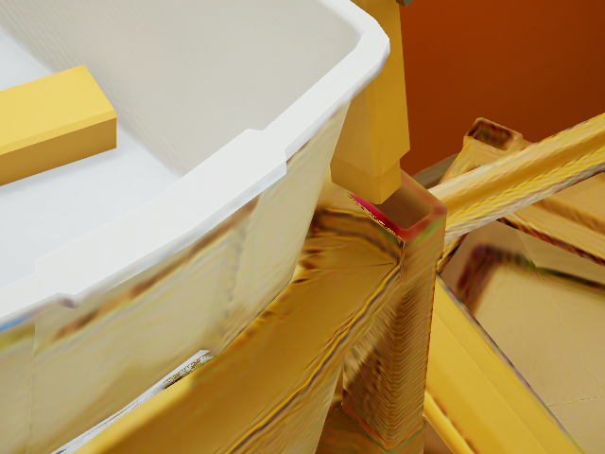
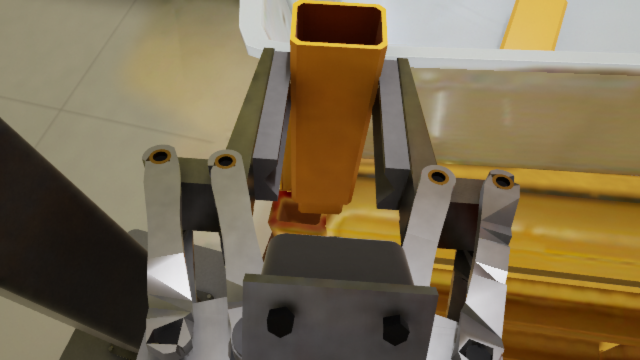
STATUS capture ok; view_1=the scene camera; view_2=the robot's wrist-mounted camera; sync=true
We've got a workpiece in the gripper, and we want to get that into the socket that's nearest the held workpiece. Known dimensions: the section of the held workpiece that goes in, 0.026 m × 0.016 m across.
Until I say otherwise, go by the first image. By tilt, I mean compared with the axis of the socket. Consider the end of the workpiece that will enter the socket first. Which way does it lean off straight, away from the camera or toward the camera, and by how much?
Toward the camera, 5°
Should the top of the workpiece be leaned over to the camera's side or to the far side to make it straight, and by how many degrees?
To the camera's side, 5 degrees.
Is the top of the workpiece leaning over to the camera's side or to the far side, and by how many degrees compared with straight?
To the far side, 5 degrees.
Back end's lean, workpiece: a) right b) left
b
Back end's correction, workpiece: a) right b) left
a
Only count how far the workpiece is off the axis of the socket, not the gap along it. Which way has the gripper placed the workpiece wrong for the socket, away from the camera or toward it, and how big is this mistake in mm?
Away from the camera, 5.0 mm.
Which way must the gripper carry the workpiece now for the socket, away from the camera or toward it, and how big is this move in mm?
Toward the camera, 5.0 mm.
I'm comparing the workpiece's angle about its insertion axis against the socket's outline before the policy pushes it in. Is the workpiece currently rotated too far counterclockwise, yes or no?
Yes.
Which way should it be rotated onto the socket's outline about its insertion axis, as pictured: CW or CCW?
CW
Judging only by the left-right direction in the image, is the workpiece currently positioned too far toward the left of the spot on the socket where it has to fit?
Yes
